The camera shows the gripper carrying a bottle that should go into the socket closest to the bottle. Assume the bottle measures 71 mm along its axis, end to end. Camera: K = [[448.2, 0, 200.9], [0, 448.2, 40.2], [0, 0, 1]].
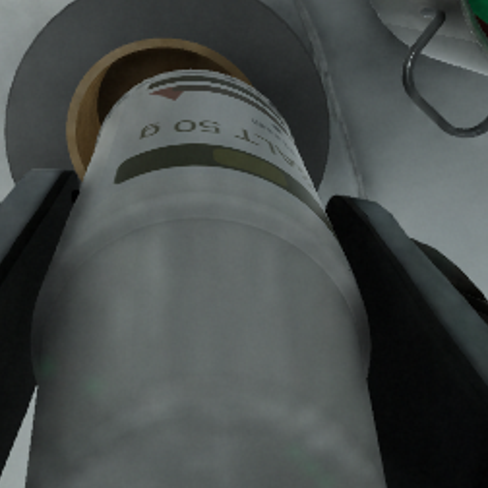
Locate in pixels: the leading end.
(197, 164)
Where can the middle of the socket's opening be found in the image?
(168, 136)
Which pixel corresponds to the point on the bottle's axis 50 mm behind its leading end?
(200, 351)
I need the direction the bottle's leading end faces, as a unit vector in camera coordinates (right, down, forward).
[-0.02, -0.16, 0.99]
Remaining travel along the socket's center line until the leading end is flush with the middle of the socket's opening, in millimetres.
21.1 mm
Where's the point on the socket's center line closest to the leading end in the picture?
(163, 166)
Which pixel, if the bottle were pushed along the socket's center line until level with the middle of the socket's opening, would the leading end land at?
(196, 135)
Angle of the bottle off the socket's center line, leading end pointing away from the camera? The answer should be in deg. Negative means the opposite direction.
-2.9
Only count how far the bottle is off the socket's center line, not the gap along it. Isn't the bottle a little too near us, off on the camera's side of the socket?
Yes
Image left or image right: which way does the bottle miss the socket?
Image right
